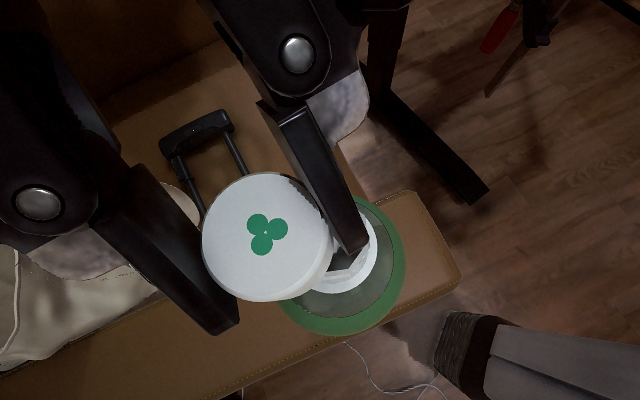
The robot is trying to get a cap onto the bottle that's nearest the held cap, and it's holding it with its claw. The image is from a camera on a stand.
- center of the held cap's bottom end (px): [280, 243]
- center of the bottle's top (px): [329, 236]
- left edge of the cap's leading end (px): [229, 244]
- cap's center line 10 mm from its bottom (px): [271, 238]
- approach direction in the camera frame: [0.08, 0.30, 0.95]
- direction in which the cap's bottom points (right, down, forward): [0.10, 0.28, 0.95]
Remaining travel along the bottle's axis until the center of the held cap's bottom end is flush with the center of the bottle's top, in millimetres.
Unclear when looking along the axis: probably 2 to 13 mm. A side view would help.
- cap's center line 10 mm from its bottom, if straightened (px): [272, 237]
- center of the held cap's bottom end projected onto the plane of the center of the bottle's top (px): [283, 246]
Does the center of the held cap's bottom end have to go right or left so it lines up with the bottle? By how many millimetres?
13 mm right
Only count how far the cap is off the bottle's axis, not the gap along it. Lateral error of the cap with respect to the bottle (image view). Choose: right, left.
Left
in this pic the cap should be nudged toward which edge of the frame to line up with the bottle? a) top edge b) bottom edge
a
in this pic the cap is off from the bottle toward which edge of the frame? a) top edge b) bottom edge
b
